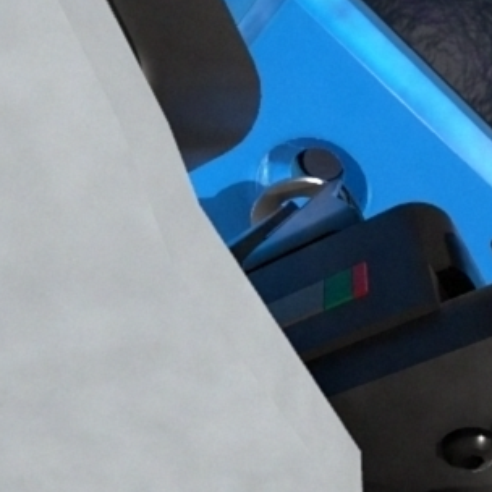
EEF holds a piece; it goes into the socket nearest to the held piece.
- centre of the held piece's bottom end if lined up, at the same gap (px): (299, 222)

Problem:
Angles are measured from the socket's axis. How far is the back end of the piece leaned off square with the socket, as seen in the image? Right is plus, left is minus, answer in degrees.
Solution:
17°
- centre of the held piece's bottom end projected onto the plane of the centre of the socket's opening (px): (310, 186)

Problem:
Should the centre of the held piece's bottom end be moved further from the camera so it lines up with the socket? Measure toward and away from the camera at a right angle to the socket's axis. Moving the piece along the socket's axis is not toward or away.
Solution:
yes

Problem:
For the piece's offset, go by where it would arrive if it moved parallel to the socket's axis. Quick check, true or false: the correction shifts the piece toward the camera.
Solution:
False
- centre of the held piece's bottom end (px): (299, 216)
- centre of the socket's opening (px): (310, 191)
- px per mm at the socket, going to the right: 2.8
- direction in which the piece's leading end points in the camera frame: [-0.17, -0.55, 0.81]
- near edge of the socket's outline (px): (328, 141)
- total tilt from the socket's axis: 17 degrees
